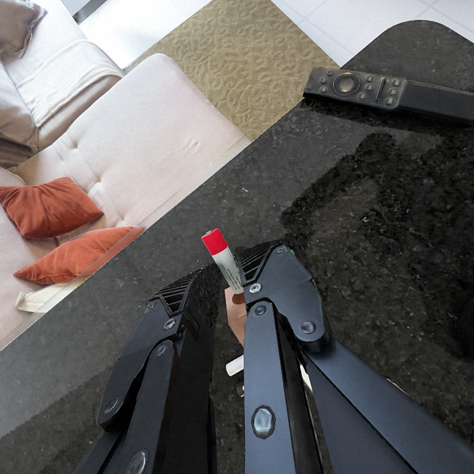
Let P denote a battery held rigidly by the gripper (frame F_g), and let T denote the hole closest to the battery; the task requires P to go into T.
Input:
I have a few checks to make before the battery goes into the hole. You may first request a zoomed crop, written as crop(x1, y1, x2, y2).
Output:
crop(190, 210, 310, 330)
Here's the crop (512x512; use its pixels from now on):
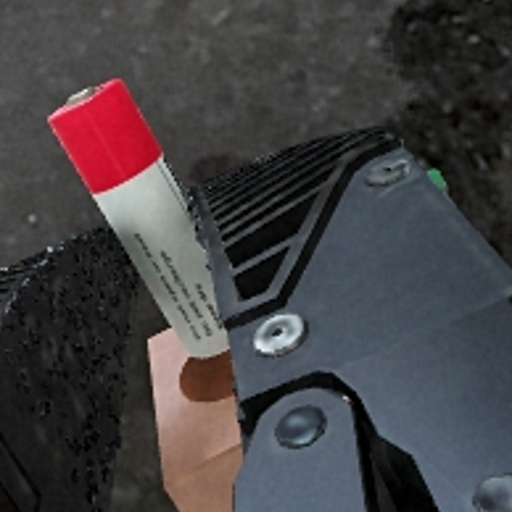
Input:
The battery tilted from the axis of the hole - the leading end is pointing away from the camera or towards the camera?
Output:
towards
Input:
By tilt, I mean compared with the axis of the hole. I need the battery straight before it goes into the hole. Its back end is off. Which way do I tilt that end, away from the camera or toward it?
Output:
Toward the camera.
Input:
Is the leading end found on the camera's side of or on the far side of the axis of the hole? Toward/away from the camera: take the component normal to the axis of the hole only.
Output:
far side
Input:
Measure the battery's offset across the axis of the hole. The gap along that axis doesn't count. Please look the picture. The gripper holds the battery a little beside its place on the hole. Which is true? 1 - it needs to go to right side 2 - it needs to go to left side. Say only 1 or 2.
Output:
2
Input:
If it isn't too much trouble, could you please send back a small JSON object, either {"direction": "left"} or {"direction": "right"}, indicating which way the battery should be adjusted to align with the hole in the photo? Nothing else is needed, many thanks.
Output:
{"direction": "left"}
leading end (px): [221, 333]
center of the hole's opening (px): [227, 360]
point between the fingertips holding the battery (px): [153, 209]
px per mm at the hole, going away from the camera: 3.2
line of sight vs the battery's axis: 65°
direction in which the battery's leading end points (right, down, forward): [0.48, 0.86, 0.18]
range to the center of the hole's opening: 14.5 cm
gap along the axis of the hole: 4.3 mm
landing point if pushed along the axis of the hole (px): [232, 351]
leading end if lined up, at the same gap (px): [216, 342]
